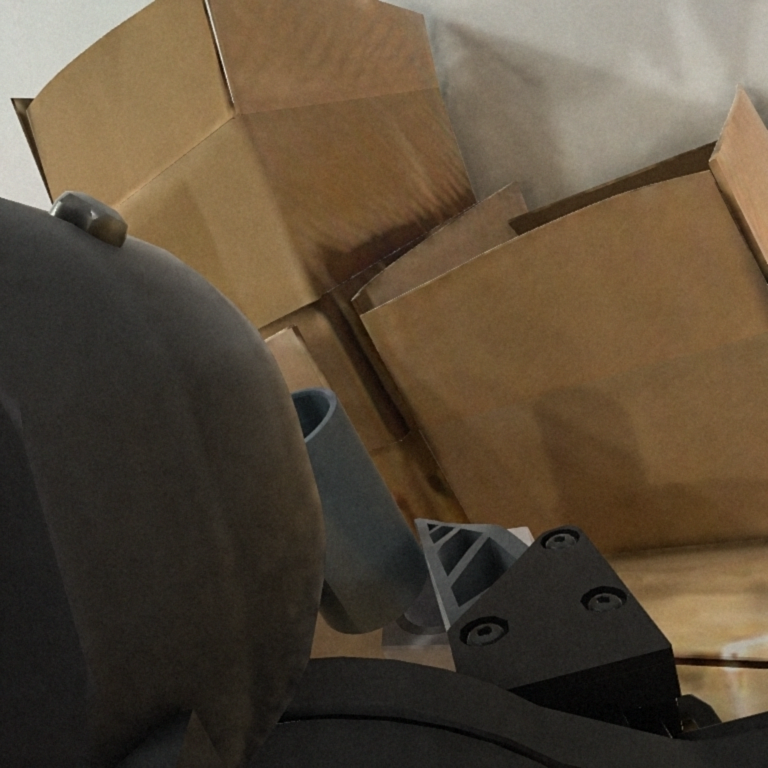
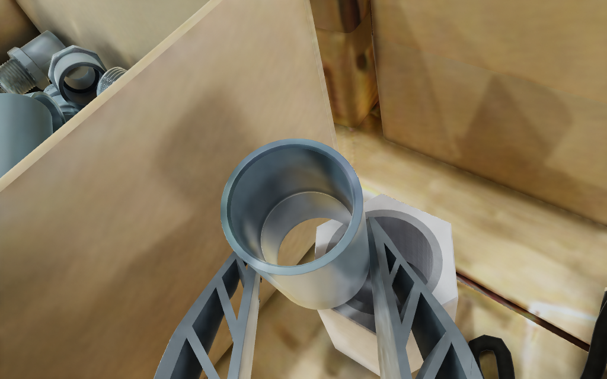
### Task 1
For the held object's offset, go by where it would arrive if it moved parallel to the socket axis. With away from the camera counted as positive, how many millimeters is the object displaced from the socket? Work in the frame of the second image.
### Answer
-1.2 mm
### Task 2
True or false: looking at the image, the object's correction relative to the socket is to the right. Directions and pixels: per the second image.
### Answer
True
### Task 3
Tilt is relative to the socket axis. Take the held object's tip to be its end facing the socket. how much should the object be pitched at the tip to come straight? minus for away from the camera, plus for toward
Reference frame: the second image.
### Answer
+14°
